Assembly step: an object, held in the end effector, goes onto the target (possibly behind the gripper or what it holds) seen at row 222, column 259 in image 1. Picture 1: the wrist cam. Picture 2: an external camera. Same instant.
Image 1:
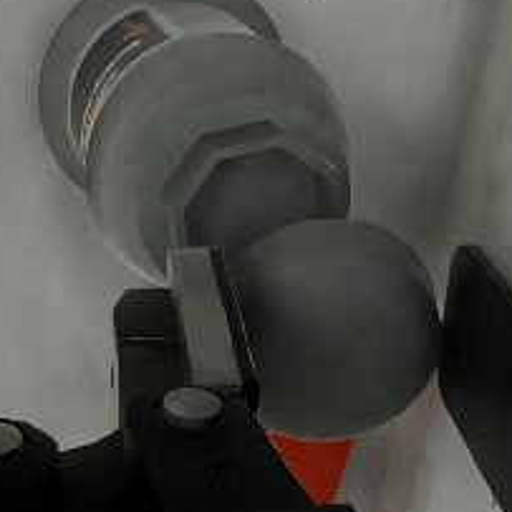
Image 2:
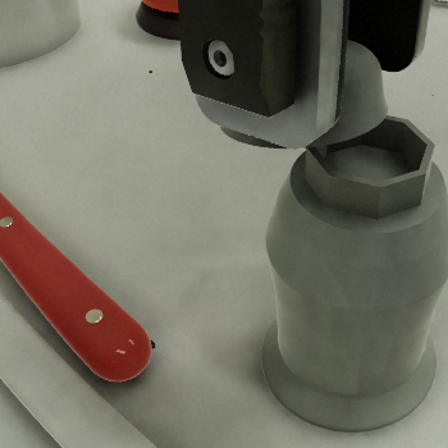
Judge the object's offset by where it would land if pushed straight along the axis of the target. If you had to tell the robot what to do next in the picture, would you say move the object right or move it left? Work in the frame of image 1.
I'd say move it left.
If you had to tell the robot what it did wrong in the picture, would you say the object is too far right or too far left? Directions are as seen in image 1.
I'd say it's too far right.
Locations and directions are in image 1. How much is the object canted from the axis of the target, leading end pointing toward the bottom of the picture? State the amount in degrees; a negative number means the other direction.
-10
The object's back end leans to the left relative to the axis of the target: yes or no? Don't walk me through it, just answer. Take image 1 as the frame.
yes
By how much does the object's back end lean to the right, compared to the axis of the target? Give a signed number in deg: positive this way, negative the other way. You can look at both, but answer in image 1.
-6
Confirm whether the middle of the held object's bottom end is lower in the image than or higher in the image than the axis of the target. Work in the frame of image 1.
lower
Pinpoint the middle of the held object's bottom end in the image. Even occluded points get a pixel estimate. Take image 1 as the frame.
(319,318)
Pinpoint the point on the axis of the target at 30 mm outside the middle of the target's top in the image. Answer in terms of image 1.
(328,316)
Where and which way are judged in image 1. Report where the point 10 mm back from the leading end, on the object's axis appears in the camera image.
(334,364)
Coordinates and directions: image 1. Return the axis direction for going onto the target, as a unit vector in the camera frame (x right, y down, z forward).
[-0.12, -0.37, 0.92]
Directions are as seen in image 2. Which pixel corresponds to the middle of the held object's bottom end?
(303,111)
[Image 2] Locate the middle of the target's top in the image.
(371,145)
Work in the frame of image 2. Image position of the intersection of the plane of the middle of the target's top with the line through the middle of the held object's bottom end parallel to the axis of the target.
(302,144)
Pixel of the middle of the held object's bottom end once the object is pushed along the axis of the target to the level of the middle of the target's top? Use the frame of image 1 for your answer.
(303,296)
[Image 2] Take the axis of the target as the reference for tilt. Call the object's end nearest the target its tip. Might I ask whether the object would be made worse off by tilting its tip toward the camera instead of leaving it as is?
Yes
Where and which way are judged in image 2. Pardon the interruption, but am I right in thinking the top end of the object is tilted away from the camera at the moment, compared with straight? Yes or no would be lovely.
Yes
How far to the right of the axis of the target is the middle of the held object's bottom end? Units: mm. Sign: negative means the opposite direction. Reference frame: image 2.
-12.6
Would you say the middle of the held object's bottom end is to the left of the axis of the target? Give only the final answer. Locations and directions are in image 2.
yes
